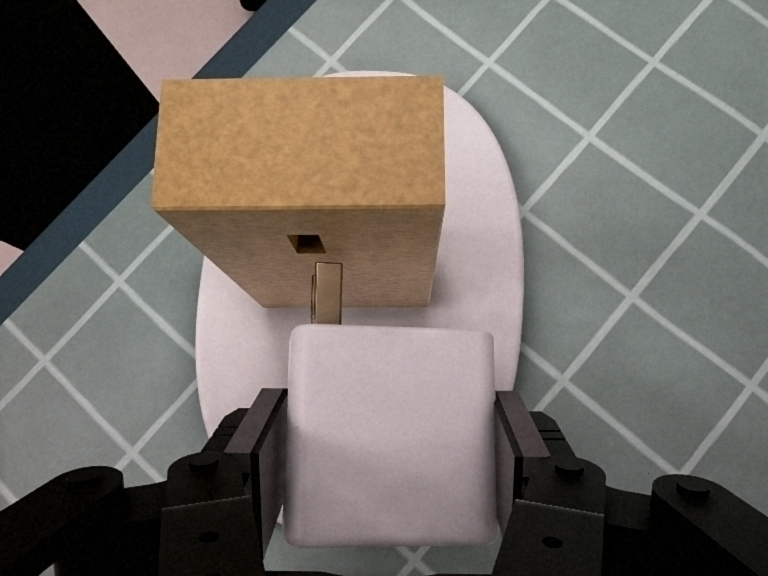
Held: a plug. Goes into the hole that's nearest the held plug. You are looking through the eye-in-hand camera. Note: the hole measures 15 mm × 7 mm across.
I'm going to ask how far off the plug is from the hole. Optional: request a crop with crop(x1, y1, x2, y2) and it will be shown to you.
crop(190, 150, 550, 510)
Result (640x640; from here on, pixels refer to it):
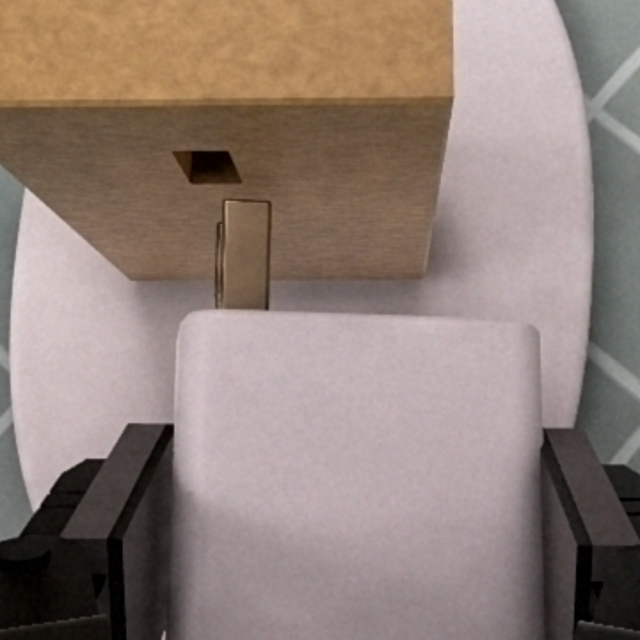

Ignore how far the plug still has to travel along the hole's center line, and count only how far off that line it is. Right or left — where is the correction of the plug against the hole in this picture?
Left

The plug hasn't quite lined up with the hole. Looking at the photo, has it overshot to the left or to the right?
It has overshot to the right.

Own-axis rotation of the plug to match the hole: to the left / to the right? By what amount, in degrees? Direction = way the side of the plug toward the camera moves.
11.5° left

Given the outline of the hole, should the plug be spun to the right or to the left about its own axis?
Left

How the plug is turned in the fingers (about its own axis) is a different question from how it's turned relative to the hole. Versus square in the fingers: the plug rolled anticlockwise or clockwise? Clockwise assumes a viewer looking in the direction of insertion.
Clockwise

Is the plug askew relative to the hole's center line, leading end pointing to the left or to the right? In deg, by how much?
0.2° right

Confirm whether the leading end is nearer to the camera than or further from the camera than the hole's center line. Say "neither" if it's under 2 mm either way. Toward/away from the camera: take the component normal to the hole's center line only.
Further

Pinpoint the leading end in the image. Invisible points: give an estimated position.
[243, 212]

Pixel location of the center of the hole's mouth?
[208, 168]

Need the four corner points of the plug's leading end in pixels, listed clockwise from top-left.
[223, 197], [272, 199], [261, 225], [216, 223]

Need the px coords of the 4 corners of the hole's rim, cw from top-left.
[170, 150], [228, 150], [243, 184], [191, 184]

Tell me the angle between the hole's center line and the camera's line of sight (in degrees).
73.7

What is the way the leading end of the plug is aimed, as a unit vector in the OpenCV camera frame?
[0.01, -0.98, 0.22]

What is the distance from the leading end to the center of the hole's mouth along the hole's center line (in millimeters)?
3

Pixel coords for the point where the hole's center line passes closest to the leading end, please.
[208, 194]

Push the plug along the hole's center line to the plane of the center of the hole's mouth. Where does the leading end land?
[243, 187]

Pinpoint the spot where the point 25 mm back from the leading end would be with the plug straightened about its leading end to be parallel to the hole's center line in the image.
[238, 398]
